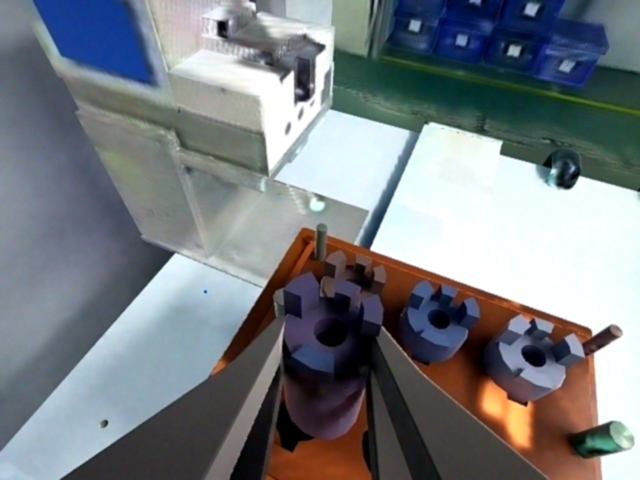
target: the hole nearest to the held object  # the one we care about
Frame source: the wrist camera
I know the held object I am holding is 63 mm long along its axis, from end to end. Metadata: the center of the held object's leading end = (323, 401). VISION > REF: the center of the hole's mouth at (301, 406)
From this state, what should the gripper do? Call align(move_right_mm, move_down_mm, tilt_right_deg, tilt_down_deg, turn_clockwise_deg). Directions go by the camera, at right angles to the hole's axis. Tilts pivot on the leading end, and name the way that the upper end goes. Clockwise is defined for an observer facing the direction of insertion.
align(-8.7, -0.4, 1, 7, 0)
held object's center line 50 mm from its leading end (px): (327, 333)
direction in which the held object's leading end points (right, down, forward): [-0.02, 0.72, 0.69]
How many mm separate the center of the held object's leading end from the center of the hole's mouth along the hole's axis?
Unclear from nearly end-on: about 7 to 25 mm. A look from the side would settle it.
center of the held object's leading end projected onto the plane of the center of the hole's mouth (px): (321, 408)
